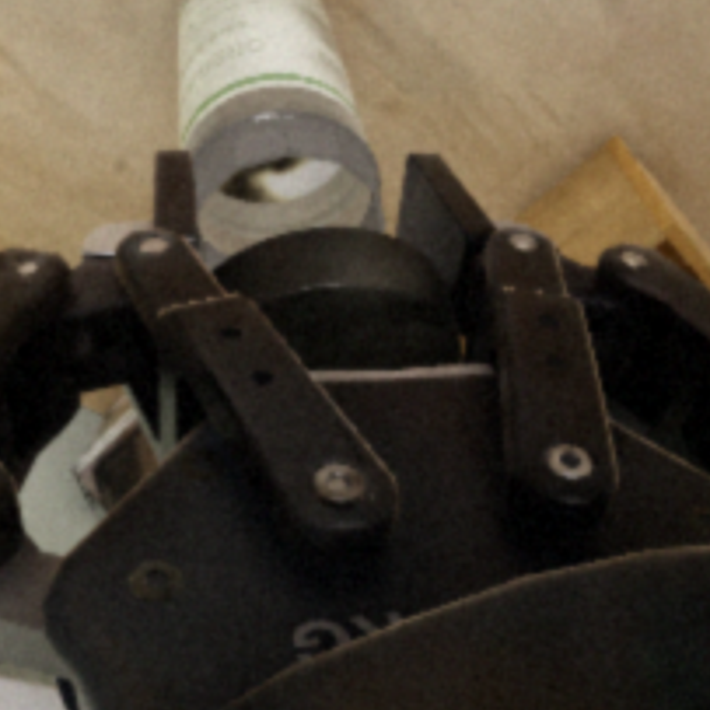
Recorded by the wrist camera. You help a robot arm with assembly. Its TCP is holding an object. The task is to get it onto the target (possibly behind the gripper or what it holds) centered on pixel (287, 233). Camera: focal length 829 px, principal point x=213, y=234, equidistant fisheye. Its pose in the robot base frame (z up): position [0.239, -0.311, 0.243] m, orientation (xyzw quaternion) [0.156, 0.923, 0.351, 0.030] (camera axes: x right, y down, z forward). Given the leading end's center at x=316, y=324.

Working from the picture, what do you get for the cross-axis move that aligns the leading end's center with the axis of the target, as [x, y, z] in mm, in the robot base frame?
[2.8, 4.5, 0.0]
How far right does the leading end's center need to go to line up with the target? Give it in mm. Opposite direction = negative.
-2.3
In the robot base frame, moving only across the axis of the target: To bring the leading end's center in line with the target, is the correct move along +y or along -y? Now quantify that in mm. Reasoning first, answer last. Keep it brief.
Move right ≈ -2.3 mm, along [-0.99, 0.11, 0.00]
Move to the far side ≈ 4.8 mm, along [0.11, 0.99, 0.00]
y: -2.3 × 0.11 + 4.8 × 0.99 = 4.5 mm
Final answer: +y, 4.5 mm
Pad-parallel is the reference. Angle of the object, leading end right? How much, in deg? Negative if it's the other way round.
0
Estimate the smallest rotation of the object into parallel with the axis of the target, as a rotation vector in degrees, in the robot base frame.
[2, 0, 0]
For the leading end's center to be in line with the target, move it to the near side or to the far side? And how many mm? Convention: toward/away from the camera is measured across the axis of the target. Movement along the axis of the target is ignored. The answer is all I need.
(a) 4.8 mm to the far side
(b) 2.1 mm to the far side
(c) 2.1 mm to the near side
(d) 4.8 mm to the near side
a
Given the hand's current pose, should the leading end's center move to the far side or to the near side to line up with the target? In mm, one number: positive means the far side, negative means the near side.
+4.8
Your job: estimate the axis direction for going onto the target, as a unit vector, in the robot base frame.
[0.00, 0.00, -1.00]
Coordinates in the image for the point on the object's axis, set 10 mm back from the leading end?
x=324, y=365
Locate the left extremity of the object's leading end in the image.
x=185, y=348
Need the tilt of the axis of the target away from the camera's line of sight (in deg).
42 degrees
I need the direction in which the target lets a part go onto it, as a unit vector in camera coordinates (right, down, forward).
[-0.05, -0.66, 0.75]
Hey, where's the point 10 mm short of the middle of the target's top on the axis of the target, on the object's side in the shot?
x=293, y=264
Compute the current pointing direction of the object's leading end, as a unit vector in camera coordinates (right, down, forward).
[-0.06, -0.68, 0.73]
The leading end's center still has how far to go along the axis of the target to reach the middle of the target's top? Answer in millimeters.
32.2 mm
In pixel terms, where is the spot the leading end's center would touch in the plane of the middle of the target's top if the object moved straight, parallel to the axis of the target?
x=295, y=214
